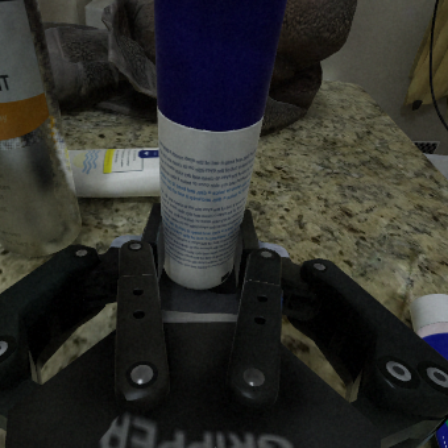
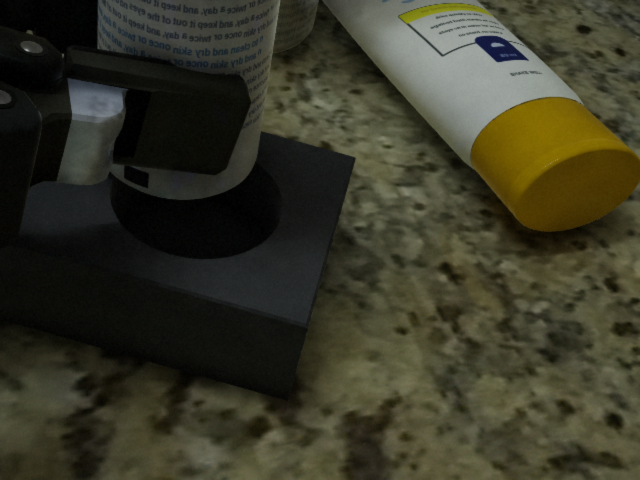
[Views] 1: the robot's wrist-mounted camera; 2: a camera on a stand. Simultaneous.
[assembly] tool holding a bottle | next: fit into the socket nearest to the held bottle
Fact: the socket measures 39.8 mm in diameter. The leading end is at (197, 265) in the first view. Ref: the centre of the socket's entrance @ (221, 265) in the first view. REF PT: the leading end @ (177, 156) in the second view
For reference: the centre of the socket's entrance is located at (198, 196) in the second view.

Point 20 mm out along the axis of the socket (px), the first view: (228, 238)
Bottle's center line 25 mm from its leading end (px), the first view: (200, 230)
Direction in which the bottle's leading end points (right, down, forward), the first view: [-0.06, 0.67, 0.74]
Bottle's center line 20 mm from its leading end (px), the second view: (183, 85)
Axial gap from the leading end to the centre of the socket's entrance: 0.9 mm
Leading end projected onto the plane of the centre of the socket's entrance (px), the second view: (177, 159)
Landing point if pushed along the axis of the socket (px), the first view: (197, 266)
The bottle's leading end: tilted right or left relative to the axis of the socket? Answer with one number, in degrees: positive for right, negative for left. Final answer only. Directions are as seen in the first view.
3
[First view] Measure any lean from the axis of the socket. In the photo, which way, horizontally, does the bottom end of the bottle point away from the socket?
Right
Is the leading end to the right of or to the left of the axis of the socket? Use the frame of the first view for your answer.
Left
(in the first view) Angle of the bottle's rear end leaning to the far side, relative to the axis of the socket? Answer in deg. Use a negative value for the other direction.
-1
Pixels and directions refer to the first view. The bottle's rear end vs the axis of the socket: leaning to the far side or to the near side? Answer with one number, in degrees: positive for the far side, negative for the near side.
-1
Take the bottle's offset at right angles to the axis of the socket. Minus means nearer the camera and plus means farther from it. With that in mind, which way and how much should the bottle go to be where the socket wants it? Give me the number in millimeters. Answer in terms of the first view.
+4.3 mm
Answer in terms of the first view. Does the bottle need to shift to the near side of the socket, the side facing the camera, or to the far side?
far
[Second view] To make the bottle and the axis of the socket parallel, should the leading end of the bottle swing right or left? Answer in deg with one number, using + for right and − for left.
-1
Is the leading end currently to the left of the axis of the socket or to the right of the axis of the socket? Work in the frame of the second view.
Left
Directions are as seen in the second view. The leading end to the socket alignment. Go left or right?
Right
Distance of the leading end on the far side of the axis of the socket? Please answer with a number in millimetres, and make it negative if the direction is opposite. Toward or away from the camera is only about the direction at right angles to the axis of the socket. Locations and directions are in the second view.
12.3
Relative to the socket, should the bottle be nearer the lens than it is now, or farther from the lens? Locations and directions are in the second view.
Nearer
